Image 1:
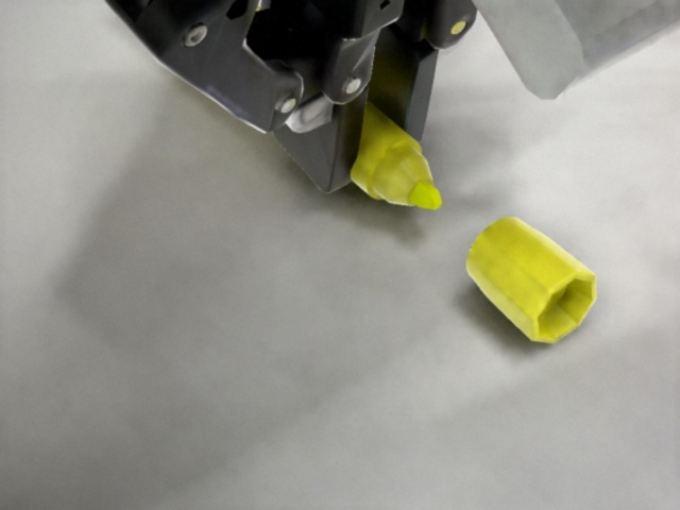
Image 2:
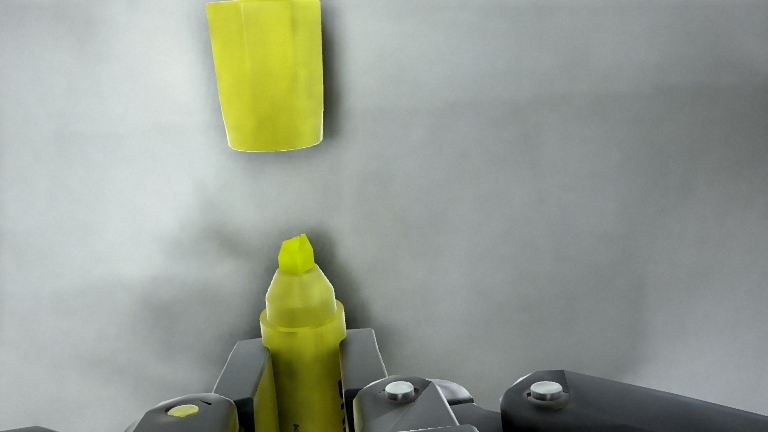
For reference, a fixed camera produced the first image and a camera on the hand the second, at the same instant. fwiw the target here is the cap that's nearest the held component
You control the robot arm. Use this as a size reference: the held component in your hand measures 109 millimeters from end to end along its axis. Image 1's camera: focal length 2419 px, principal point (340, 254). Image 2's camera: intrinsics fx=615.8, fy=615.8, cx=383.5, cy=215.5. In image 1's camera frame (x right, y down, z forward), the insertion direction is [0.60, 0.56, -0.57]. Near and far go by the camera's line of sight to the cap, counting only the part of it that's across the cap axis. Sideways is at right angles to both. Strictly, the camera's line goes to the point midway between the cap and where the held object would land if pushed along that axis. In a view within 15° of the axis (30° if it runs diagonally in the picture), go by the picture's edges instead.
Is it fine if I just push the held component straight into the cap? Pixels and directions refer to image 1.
Yes. It's lined up and straight, so slide it straight in.
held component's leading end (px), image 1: (439, 208)
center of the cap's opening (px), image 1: (494, 247)
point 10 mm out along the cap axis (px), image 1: (465, 221)
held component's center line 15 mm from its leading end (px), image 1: (395, 171)
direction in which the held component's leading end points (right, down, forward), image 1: [0.62, 0.56, -0.55]
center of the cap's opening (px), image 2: (276, 143)
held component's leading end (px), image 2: (295, 233)
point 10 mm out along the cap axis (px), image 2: (281, 198)
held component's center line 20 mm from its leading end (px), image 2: (306, 332)
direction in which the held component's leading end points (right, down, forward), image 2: [-0.06, -0.96, -0.28]
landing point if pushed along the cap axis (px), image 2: (287, 142)
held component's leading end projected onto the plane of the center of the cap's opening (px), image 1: (487, 251)
